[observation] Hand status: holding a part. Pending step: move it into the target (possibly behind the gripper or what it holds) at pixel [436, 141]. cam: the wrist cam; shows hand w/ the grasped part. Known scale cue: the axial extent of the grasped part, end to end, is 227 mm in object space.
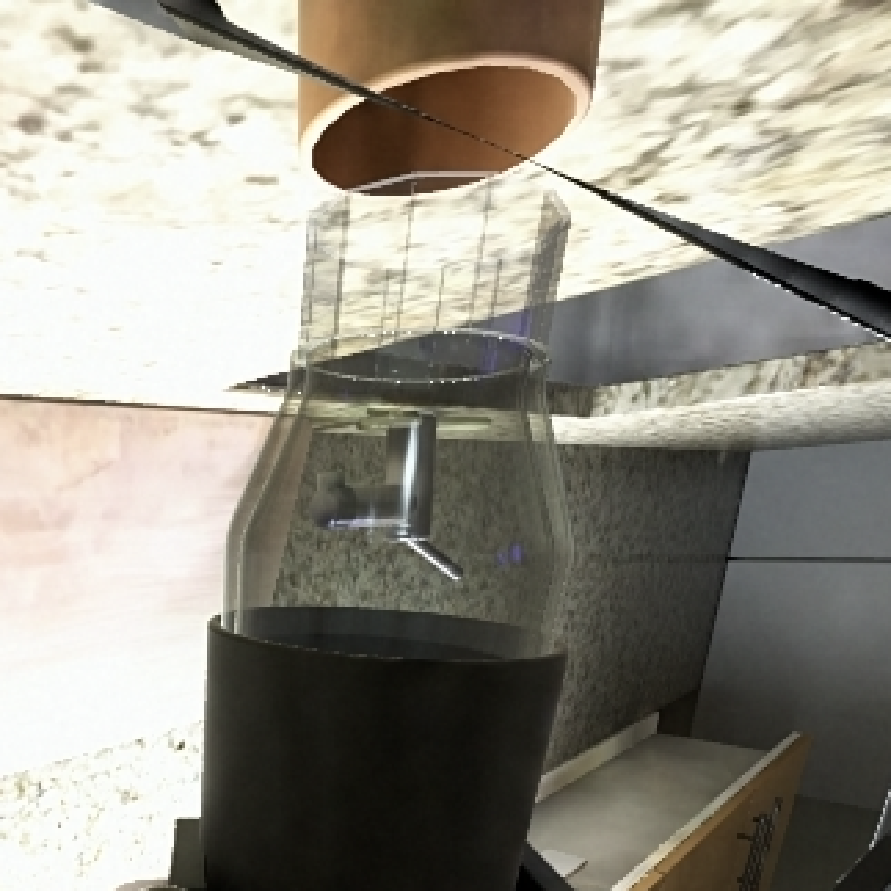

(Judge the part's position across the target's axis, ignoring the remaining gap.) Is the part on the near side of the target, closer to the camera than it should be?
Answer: Yes

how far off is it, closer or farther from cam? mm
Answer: closer, 13 mm

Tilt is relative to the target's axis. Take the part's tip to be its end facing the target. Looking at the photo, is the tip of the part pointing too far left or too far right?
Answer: It's pointing too far right.

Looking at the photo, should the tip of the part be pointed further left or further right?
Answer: It should be pointed further left.
